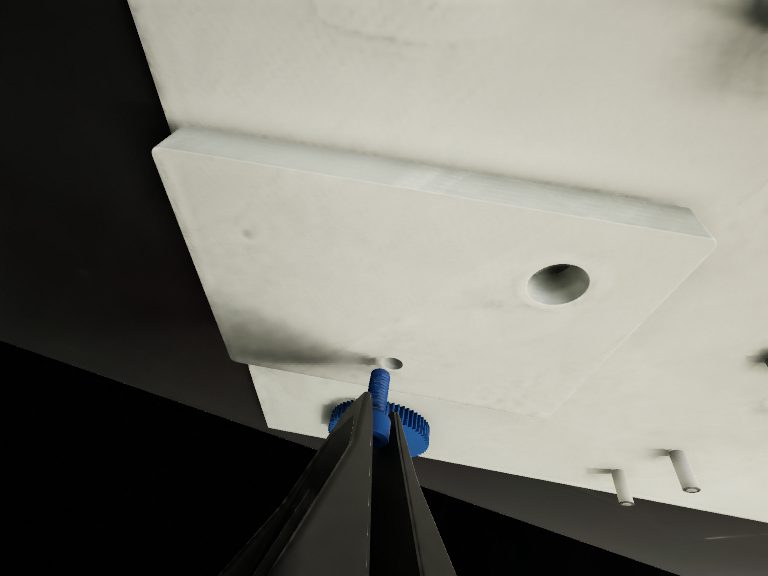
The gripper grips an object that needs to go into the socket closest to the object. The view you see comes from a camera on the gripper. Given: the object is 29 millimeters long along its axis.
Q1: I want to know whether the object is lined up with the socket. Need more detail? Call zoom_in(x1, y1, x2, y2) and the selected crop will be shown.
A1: zoom_in(340, 330, 460, 450)
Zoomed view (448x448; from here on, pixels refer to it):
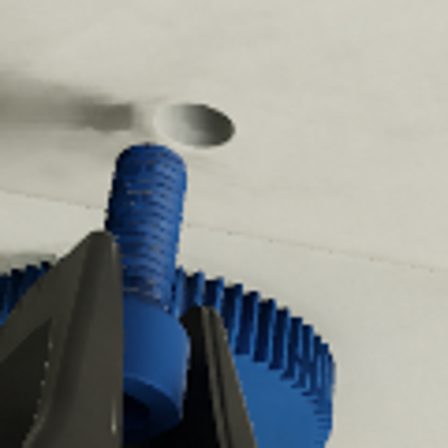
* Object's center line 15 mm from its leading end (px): [133, 285]
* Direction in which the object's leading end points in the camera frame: [0.12, -0.61, 0.78]
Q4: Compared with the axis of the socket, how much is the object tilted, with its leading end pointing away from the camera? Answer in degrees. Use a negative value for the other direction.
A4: 8
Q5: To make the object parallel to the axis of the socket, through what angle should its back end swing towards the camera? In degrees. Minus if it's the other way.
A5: -8
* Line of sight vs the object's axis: 52°
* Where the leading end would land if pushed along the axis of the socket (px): [160, 119]
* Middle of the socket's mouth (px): [194, 126]
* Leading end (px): [151, 167]
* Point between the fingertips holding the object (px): [123, 308]
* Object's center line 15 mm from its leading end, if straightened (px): [129, 295]
